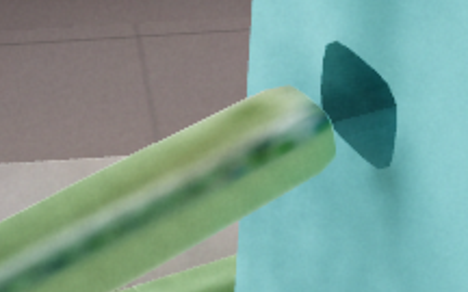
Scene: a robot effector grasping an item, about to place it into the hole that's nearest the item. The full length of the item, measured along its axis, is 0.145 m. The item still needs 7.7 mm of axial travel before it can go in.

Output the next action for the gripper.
Swing the item's rear end 12° toward the top of the picture and 8° toward the viewer, pivoting on its leading end. Then guide it straight in.
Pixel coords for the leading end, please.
(316, 118)
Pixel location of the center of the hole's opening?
(357, 104)
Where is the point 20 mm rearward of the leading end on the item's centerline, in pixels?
(190, 185)
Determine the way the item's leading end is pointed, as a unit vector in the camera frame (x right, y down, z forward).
[0.83, -0.42, 0.37]
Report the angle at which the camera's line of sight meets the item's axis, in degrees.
70
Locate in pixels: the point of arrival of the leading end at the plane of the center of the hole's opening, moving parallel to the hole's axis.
(363, 105)
